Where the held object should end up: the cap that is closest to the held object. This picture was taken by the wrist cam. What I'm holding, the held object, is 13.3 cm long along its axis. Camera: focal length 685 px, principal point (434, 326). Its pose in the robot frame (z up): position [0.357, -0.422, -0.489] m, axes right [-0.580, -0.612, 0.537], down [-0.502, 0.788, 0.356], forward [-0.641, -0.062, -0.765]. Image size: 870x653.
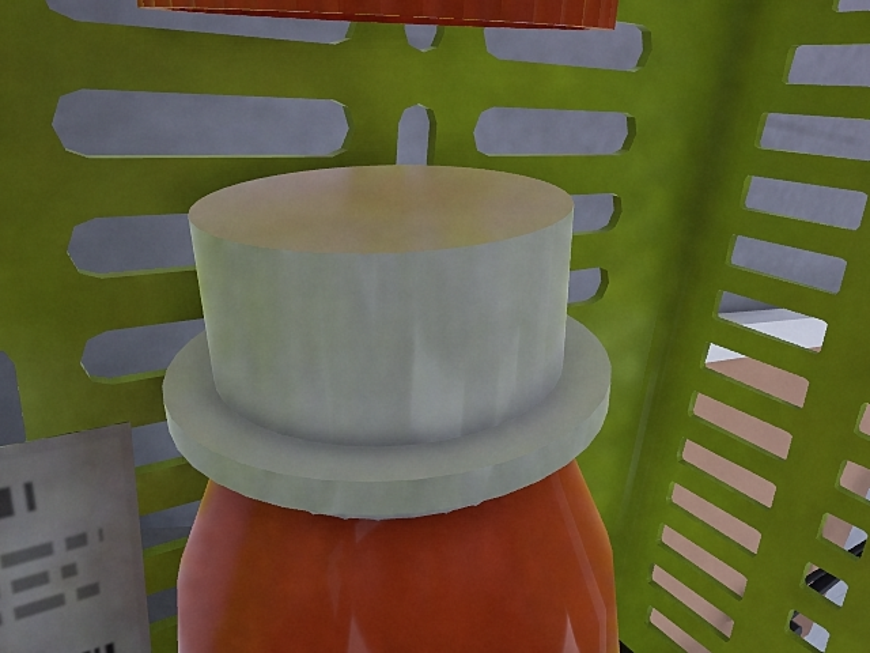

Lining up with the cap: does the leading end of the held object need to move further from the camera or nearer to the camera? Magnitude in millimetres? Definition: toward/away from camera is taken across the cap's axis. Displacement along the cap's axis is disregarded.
Can't tell exactly from this view: probably between 15.0 mm nearer and 15.0 mm further. A closer look or another angle would help.
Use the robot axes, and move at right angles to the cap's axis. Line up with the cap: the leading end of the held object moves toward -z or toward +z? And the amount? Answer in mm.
-z, 3.1 mm
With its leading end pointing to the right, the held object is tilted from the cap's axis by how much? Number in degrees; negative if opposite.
-3
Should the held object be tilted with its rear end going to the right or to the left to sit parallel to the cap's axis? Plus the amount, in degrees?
Left, 3°
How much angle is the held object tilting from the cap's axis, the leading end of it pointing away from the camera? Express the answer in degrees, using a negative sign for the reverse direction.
0
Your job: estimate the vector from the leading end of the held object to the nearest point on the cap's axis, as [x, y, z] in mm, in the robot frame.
[-1.0, -0.9, -3.1]
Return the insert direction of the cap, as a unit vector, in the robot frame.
[0.69, -0.73, -0.01]
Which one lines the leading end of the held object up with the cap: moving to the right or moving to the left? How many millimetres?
Left, 0.3 mm
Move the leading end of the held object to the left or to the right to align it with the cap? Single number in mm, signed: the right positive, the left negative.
-0.3
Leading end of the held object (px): (384, 198)
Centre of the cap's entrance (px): (383, 20)
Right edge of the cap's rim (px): (585, 29)
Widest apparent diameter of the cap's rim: 426 px
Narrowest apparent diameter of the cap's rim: 8 px
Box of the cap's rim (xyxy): [163, 8, 589, 29]
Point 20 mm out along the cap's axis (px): (380, 242)
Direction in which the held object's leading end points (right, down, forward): [-0.01, -0.92, -0.39]
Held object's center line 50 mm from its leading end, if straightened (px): (379, 613)
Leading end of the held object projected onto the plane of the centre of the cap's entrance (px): (386, 19)
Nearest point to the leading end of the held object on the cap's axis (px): (381, 190)
